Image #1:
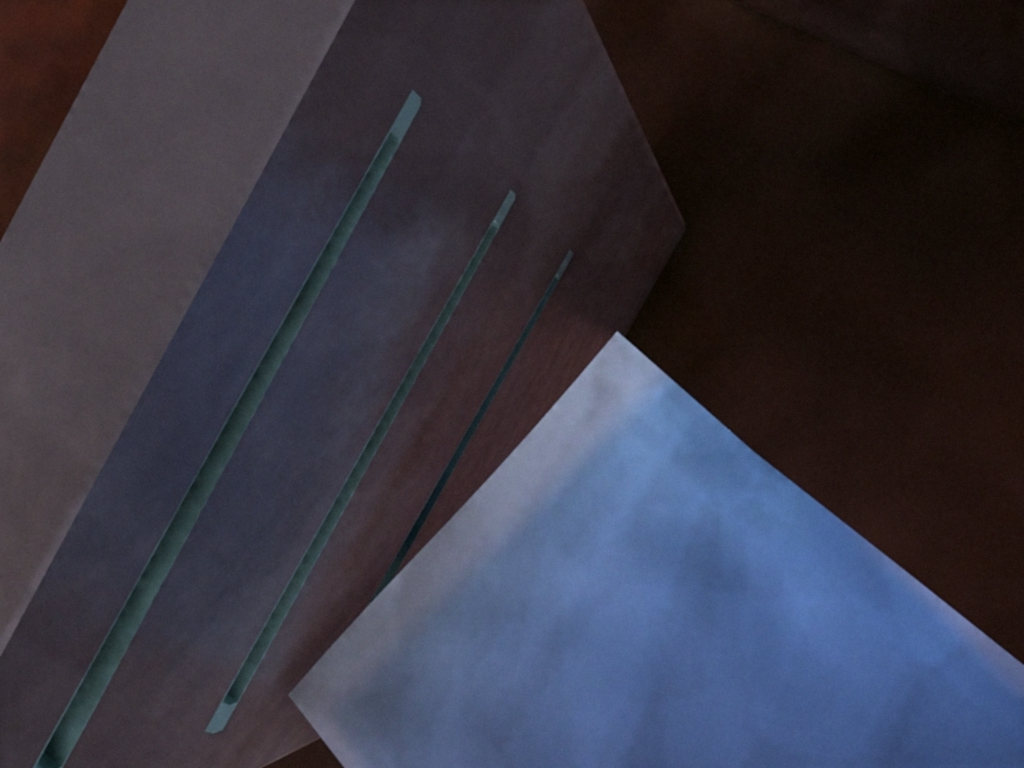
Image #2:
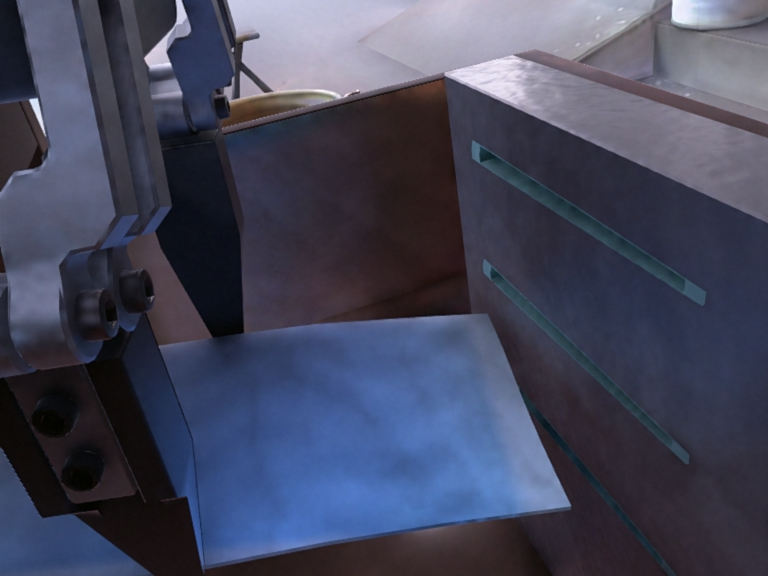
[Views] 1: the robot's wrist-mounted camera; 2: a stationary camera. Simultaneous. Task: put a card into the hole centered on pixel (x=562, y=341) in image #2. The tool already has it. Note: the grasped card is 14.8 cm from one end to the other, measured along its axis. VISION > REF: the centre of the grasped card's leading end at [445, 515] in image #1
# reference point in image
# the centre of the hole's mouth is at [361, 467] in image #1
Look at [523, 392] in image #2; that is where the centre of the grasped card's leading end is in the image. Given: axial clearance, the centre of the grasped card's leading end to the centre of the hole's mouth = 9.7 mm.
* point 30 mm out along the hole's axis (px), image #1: [552, 589]
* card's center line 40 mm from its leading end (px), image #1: [644, 740]
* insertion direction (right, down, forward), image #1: [-0.83, -0.48, 0.29]
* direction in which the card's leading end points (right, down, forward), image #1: [-0.65, -0.67, 0.35]
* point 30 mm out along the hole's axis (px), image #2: [442, 384]
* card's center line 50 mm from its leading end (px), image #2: [314, 416]
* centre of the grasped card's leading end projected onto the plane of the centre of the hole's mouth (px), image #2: [559, 379]
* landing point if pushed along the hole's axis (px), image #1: [391, 480]

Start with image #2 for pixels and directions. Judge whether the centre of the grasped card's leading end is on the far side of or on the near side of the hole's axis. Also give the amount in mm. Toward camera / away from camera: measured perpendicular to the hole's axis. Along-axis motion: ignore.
far side, 9.9 mm

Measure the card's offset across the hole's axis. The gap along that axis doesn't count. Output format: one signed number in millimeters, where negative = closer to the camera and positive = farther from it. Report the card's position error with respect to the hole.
9.9

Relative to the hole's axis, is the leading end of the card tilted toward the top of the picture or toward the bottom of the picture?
down

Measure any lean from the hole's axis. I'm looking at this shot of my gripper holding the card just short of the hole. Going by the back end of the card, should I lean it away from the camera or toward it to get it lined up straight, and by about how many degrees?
Toward the camera, 8°

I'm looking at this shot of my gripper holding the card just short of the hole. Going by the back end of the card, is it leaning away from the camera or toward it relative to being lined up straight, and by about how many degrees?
Away from the camera, 8°

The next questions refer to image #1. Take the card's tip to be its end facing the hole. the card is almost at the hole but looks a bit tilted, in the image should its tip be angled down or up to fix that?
its tip should be angled down.
